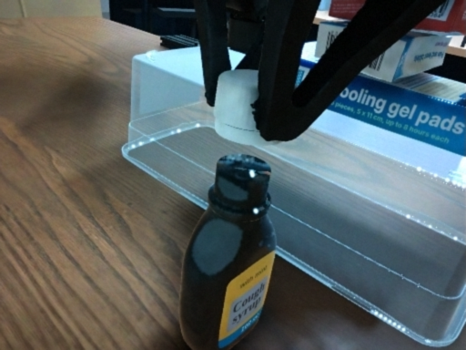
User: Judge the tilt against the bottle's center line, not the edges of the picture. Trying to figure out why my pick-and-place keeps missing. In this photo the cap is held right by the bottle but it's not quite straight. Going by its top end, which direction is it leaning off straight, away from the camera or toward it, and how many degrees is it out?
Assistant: Away from the camera, 4°

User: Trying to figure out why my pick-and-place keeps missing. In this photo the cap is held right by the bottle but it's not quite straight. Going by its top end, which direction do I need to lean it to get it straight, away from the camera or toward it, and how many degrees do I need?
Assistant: Toward the camera, 4°

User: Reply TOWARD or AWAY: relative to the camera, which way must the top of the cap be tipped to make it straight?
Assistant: TOWARD

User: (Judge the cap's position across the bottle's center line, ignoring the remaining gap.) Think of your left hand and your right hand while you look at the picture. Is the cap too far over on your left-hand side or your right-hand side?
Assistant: It's too far over on the right-hand side.

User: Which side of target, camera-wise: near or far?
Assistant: Near.
